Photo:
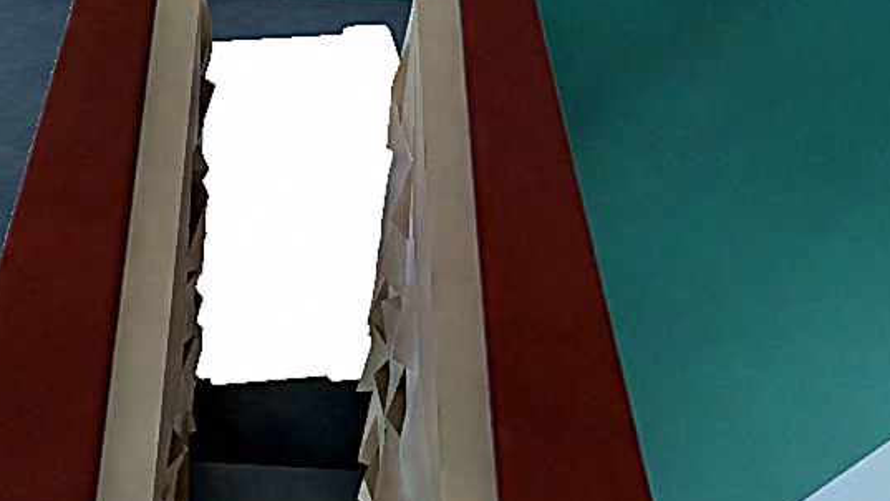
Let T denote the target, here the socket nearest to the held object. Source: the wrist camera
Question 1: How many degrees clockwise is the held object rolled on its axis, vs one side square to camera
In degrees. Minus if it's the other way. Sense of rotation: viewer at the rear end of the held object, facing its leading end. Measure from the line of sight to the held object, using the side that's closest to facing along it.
-13
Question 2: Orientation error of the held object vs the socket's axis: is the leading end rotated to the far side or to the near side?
far side
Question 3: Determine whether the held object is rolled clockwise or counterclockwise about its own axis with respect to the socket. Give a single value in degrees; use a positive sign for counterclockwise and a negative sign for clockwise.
11
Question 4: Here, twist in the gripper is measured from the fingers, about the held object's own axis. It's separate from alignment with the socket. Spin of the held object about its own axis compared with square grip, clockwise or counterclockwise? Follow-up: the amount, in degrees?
11° counterclockwise
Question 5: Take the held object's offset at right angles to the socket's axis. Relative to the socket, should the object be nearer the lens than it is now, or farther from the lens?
Nearer
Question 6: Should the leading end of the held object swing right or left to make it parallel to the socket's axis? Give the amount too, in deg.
1° right
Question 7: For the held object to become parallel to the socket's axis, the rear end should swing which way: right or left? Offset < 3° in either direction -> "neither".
neither
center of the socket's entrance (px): x=264, y=413
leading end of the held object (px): x=276, y=354
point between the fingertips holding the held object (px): x=293, y=151
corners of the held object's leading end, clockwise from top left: x=184, y=328, x=352, y=314, x=371, y=380, x=196, y=395
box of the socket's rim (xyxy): [143, 358, 380, 472]
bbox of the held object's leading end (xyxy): [184, 314, 371, 395]
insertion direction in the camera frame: [-0.05, 0.80, 0.59]
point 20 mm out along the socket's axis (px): x=284, y=103
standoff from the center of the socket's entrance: 0 mm
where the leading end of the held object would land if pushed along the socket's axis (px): x=276, y=358
